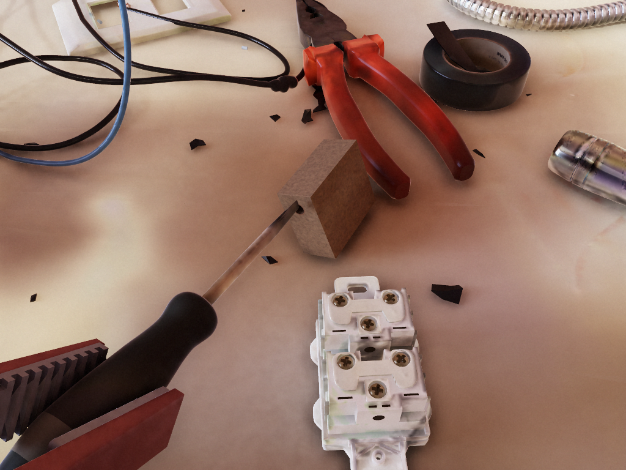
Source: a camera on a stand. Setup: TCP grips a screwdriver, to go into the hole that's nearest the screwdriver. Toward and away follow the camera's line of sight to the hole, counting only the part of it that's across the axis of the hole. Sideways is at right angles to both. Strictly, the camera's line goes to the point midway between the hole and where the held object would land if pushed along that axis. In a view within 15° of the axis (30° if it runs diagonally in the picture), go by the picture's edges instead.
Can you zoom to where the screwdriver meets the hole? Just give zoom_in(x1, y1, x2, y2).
zoom_in(230, 180, 330, 280)
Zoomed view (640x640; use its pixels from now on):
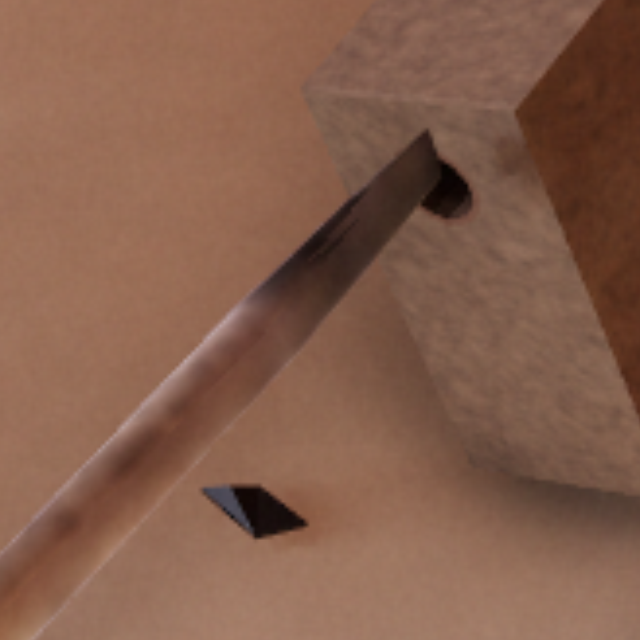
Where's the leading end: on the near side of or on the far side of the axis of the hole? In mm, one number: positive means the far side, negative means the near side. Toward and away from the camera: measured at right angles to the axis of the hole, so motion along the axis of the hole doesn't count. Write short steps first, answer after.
Leading end at (433, 153), hole at (435, 185)
Gap along the axis ≈ 2.9 mm
Pushed straight in, it lands at (455, 126)
Its miss has a component of 58.5 px to the near side
Scale that way ≈ 8.69 px/mm
Offset = 58.5 / 8.69 = 6.7 mm
Answer: -6.7
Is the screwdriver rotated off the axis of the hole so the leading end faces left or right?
Right
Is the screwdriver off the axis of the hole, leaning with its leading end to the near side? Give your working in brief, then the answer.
Leading end at (433, 153)
30 mm back along its center line: (171, 431)
If it were straight, that would be at (181, 463)
The difference has a component of 17.1 px to the near side
At about 8.03 px/mm, that's 17.1 / 8.03 = 2.1 mm
Its rear end leans asin(2.1 / 30) = 4° that way, so its leading end points to the far side
Answer: No
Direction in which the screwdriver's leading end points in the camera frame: [0.51, -0.60, 0.62]
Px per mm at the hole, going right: 14.7
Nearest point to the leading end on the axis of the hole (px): (413, 212)
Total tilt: 5°
